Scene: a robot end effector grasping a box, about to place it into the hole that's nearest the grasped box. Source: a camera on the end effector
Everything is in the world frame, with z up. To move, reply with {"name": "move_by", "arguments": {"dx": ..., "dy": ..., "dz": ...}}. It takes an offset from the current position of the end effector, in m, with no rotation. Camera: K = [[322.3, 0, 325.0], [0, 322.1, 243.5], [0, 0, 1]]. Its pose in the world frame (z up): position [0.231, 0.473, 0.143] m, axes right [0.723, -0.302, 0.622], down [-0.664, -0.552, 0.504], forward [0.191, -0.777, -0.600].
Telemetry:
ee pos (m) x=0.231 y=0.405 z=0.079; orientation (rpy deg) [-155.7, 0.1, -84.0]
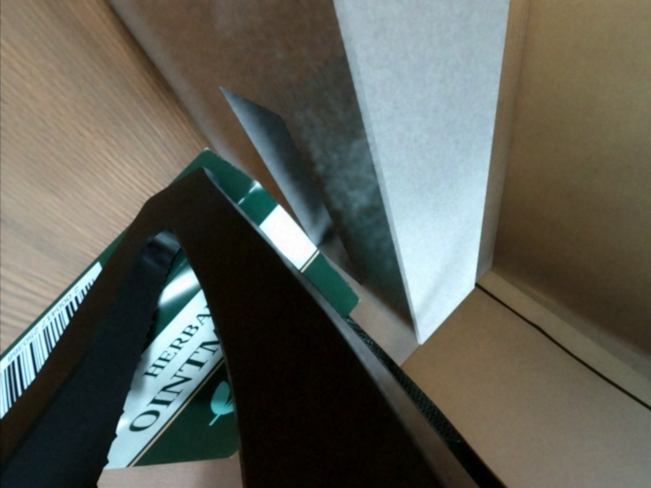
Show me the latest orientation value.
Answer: [-155.7, 0.1, -84.0]
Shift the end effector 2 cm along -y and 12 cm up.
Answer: {"name": "move_by", "arguments": {"dx": 0.000, "dy": -0.020, "dz": 0.120}}
